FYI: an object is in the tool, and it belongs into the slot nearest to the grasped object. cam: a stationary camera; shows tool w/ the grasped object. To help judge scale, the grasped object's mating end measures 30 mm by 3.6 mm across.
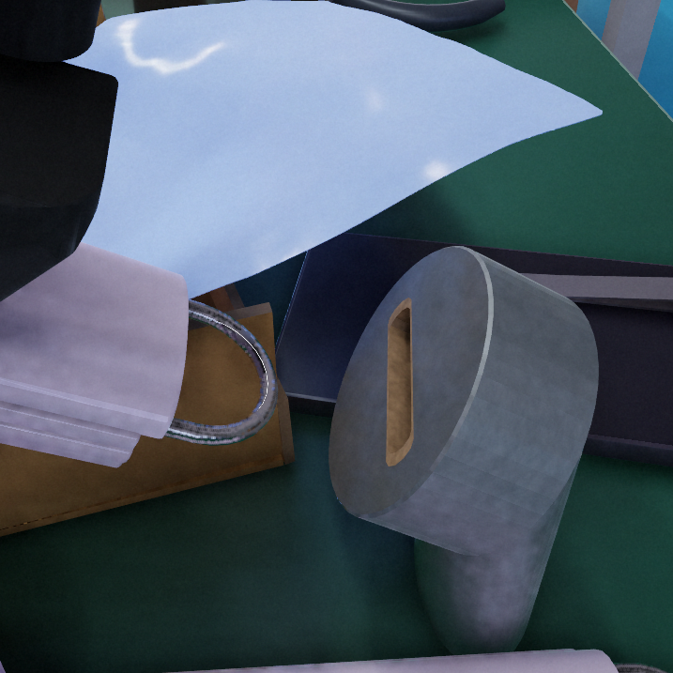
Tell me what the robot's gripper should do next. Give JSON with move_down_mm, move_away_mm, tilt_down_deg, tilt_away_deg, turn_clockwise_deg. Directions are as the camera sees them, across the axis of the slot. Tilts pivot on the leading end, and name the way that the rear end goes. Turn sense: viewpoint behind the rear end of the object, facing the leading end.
{"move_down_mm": -11.7, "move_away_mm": -7.4, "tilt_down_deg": -6, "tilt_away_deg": 6, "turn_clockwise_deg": 1}
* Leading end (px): (276, 390)
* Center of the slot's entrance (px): (399, 376)
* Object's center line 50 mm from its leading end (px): (14, 318)
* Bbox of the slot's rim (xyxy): [387, 302, 411, 459]
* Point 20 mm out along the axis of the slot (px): (309, 337)
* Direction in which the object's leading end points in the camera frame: [0.86, 0.28, 0.42]
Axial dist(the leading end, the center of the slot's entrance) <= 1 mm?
No
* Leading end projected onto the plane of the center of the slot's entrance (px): (362, 425)
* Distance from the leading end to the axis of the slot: 13.8 mm
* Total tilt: 9 deg
